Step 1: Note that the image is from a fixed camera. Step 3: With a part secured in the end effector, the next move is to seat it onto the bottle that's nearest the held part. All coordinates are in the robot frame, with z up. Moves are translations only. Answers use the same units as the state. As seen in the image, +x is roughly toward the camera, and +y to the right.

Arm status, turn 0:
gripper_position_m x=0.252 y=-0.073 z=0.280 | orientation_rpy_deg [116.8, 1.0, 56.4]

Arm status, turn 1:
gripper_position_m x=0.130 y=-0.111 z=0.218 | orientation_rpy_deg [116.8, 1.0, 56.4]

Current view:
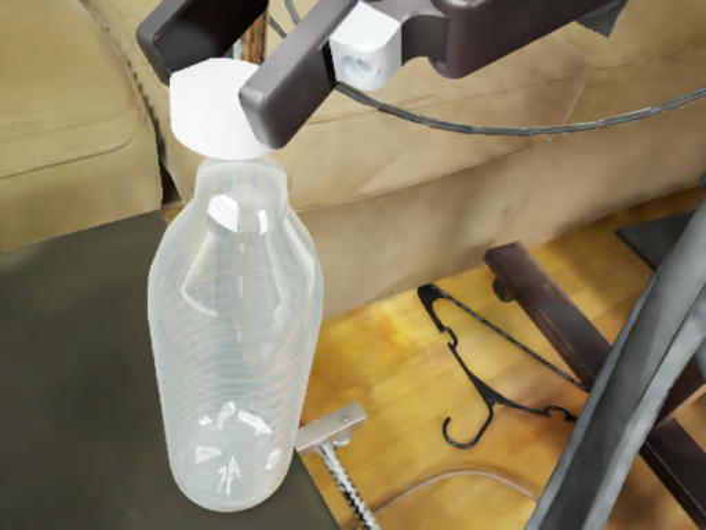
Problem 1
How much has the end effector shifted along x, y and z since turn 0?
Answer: x=-0.122 y=-0.038 z=-0.062

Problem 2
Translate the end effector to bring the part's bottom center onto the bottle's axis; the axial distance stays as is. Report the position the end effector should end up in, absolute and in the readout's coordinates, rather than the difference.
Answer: x=0.134 y=-0.106 z=0.218

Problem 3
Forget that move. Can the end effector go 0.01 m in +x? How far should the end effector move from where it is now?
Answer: x=0.010 y=0.000 z=0.000
